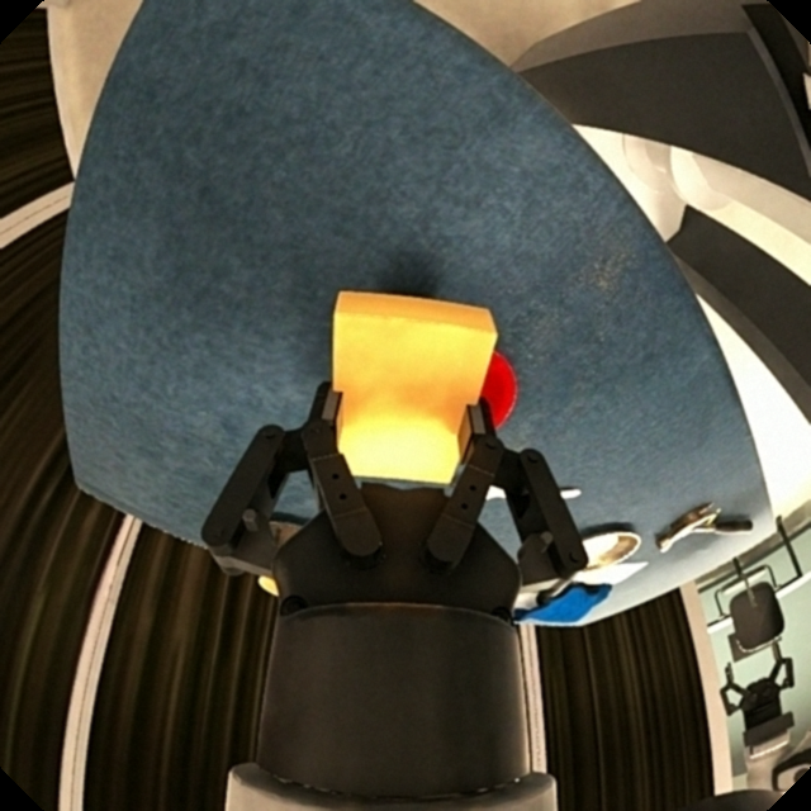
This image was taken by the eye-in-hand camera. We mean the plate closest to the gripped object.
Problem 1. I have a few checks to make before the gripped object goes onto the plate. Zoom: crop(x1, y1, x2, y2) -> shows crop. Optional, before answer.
crop(190, 130, 670, 610)
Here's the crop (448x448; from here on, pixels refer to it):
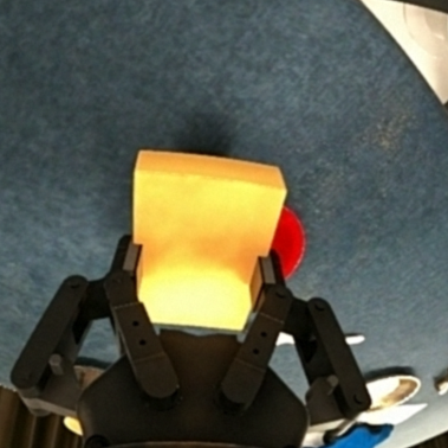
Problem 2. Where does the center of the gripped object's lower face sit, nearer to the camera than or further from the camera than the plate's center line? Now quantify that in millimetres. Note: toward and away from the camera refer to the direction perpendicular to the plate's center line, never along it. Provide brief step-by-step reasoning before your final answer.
Leading end at (199, 238), plate at (233, 252)
Gap along the axis ≈ 21.7 mm
Pushed straight on, it lands at (200, 215)
Its miss has a component of 38.1 px nearer to the camera
Scale that way ≈ 1.18 px/mm
Offset = 38.1 / 1.18 = 32.3 mm
=> nearer, 32.3 mm
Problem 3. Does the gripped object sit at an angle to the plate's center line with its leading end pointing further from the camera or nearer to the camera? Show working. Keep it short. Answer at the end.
Leading end at (199, 238)
20 mm back along its center line: (198, 261)
If it were straight, that would be at (199, 263)
The difference has a component of 1.7 px nearer to the camera
At about 1.35 px/mm, that's 1.7 / 1.35 = 1.3 mm
Its back end leans asin(1.3 / 20) = 4° that way, so its leading end points further from the camera
=> further
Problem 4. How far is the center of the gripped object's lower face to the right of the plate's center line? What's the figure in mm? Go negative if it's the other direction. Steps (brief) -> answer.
Leading end at (199, 238), plate at (233, 252)
Gap along the axis ≈ 21.7 mm
Pushed straight on, it lands at (200, 215)
Its miss has a component of 32.0 px to the left
Scale that way ≈ 1.55 px/mm
Offset = 32.0 / 1.55 = 20.6 mm
=> -20.6
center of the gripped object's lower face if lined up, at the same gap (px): (235, 275)
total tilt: 4°
